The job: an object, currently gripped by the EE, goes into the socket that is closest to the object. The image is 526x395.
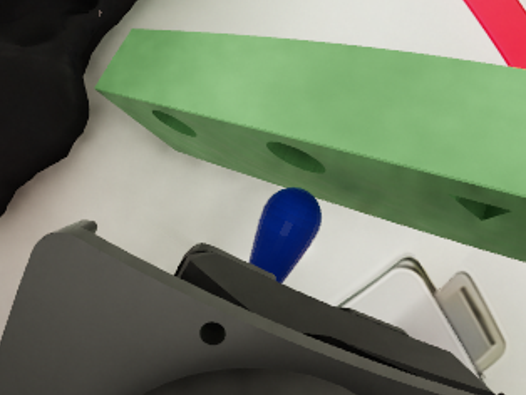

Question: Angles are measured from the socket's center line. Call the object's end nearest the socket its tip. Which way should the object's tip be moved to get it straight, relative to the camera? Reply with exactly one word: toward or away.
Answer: away
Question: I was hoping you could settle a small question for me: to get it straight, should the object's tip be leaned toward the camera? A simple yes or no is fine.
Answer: No
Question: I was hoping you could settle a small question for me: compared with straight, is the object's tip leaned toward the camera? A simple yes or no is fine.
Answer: Yes
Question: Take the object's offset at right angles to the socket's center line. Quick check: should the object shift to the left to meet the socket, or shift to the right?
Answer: It should shift to the left.
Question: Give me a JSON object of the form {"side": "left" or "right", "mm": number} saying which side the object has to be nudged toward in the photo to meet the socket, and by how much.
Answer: {"side": "left", "mm": 7.7}
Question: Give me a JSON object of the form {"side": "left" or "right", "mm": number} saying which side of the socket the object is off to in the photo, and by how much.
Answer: {"side": "right", "mm": 7.7}
